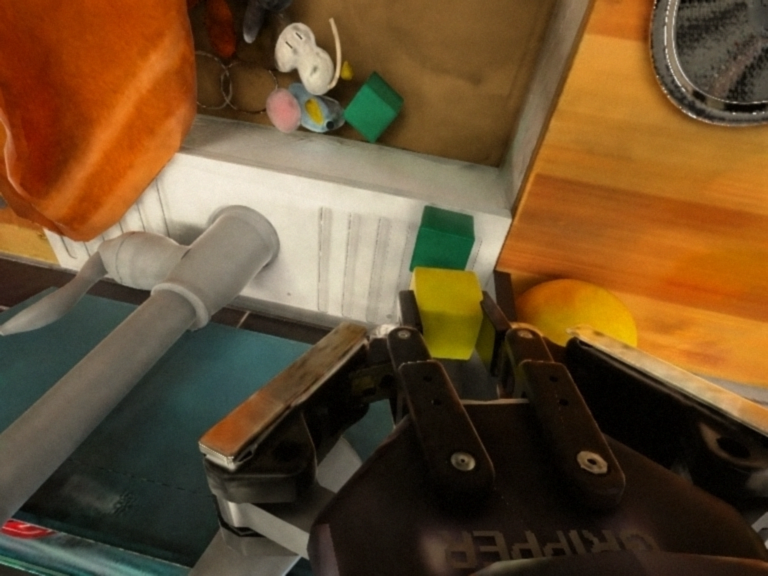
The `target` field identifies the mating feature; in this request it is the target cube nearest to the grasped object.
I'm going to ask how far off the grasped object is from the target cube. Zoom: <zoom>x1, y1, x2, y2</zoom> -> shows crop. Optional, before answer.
<zoom>340, 230, 510, 400</zoom>
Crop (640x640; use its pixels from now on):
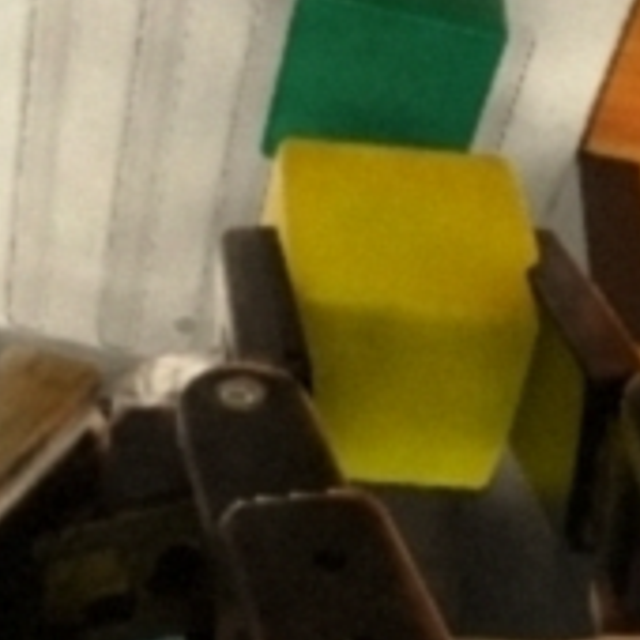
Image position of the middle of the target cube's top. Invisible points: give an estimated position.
[378, 102]
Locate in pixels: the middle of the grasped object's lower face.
[371, 231]
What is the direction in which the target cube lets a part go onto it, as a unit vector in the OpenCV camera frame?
[0.18, -0.59, 0.79]
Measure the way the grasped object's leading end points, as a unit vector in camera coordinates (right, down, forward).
[0.00, -0.66, 0.75]
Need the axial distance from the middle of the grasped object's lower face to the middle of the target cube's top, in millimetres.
25.5 mm
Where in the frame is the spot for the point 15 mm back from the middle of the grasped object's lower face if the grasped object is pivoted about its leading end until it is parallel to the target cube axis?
[363, 306]
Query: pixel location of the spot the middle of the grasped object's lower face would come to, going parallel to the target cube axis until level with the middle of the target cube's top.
[381, 124]
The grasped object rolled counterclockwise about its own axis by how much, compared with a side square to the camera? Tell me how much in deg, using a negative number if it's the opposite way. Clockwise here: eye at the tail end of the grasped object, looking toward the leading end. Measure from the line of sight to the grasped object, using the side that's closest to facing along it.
-20
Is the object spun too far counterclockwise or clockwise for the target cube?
Counterclockwise
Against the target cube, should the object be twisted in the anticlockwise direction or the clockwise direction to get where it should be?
clockwise
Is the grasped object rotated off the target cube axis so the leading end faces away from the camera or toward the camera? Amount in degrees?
Toward, 5 degrees
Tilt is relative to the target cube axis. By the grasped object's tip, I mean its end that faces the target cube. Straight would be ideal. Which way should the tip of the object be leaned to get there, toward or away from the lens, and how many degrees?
Away from the lens, 5°
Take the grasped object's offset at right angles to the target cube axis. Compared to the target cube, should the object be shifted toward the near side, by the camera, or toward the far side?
Toward the near side, 3.7 mm.
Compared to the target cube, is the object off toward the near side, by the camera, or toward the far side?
Toward the far side, 3.7 mm.
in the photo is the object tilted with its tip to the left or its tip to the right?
left
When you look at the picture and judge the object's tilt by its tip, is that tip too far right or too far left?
The tip is too far left.
